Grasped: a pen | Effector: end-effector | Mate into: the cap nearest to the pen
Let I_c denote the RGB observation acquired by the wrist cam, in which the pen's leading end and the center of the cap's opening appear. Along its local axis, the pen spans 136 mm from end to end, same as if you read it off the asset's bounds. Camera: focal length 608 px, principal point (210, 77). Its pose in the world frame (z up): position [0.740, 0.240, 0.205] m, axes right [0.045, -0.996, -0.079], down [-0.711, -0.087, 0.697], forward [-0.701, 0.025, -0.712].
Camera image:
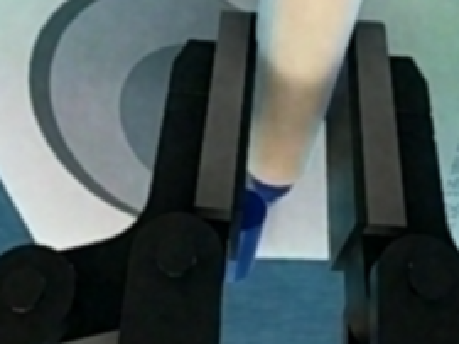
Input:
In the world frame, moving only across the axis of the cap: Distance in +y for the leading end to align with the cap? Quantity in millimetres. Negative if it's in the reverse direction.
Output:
5.9

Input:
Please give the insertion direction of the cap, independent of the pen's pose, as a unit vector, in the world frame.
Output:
[-1.00, 0.01, 0.00]

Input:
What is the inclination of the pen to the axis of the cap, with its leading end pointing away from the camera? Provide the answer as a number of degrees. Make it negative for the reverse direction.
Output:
12

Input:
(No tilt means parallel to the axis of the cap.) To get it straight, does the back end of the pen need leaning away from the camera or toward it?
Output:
Away from the camera

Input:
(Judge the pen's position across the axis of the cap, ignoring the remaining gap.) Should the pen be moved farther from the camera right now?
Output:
Yes

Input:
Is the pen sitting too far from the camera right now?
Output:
No

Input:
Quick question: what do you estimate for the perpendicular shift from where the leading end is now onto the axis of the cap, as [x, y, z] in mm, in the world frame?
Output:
[0.1, 5.9, -4.0]

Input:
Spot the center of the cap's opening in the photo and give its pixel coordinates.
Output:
(241, 208)

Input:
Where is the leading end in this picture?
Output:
(268, 195)

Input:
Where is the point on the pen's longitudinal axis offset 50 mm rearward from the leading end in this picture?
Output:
(290, 89)

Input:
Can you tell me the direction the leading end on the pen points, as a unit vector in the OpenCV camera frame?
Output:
[0.00, 0.55, 0.83]

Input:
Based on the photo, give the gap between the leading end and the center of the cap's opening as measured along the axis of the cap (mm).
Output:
13.0 mm

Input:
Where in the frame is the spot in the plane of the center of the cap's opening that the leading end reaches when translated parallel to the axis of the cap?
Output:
(262, 223)

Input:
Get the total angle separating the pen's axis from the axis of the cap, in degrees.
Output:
12°
